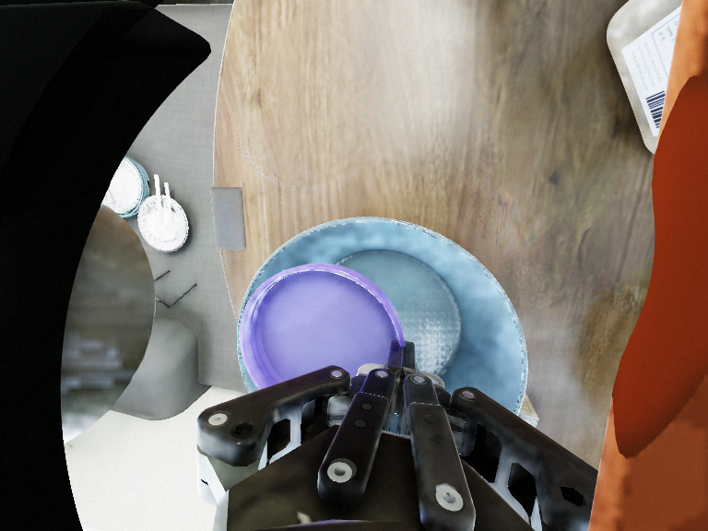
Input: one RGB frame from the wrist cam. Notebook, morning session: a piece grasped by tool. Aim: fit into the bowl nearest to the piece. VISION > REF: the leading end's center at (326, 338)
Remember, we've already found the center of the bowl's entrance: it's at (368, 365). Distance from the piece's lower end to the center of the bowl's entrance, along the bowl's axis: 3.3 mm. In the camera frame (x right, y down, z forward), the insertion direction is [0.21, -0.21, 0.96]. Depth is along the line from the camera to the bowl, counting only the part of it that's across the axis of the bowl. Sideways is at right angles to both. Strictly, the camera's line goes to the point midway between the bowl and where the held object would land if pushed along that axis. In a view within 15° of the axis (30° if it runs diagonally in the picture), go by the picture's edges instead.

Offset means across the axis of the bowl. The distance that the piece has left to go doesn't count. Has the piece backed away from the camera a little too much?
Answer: No
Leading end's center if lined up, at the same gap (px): (367, 368)
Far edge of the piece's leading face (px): (299, 397)
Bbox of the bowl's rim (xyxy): [241, 223, 521, 485]
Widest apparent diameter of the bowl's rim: 289 px
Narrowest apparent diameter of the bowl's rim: 255 px
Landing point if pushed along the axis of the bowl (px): (327, 336)

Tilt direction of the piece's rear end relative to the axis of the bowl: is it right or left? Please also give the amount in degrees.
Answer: 0 deg

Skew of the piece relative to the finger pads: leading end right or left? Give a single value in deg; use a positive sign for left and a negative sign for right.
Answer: -2
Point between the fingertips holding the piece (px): (401, 356)

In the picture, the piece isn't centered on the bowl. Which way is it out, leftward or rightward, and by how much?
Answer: Leftward, 29.4 mm

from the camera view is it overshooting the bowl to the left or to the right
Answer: to the left
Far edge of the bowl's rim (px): (316, 465)
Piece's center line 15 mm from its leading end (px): (318, 350)
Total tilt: 0 deg
